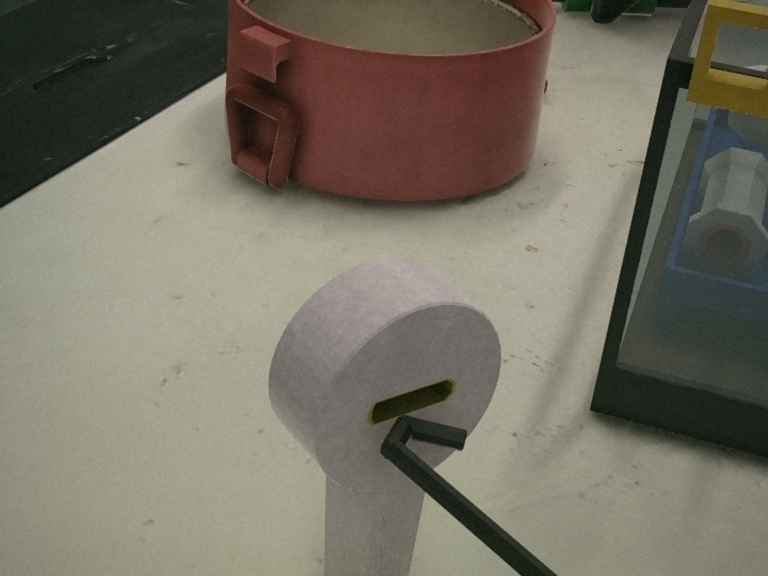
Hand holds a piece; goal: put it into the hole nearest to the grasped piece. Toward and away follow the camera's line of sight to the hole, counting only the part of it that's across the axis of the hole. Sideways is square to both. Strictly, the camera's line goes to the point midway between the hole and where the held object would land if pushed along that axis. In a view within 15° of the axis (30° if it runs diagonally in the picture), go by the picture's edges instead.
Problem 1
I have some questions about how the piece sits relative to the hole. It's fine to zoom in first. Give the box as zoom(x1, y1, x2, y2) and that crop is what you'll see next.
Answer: zoom(300, 246, 630, 576)
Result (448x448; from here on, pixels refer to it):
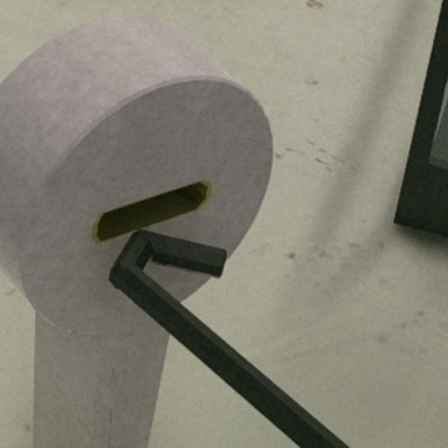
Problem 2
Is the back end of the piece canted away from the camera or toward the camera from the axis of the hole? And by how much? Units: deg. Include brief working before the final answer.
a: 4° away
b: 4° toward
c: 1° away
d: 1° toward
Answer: Leading end at (131, 237)
30 mm back along its center line: (257, 343)
If it were straight, that would be at (242, 348)
The difference has a component of 8.4 px away from the camera
At about 3.69 px/mm, that's 8.4 / 3.69 = 2.3 mm
Its back end leans asin(2.3 / 30) = 4° that way, so its leading end points toward the camera
Answer: a
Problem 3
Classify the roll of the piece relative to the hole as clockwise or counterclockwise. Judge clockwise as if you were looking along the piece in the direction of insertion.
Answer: clockwise
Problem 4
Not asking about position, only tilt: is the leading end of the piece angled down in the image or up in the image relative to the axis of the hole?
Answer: down
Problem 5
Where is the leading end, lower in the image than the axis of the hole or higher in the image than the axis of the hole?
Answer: lower
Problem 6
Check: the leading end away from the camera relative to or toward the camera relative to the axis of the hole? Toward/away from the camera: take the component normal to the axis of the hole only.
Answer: toward
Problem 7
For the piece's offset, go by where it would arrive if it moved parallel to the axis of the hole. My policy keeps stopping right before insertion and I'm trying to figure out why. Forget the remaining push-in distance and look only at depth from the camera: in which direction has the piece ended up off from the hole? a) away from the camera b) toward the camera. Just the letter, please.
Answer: b
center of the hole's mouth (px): (153, 210)
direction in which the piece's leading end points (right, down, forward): [-0.63, -0.47, 0.62]
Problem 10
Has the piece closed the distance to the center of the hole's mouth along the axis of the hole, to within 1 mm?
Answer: no
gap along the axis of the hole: 4.3 mm
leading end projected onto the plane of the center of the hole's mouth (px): (117, 222)
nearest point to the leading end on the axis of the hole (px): (168, 224)
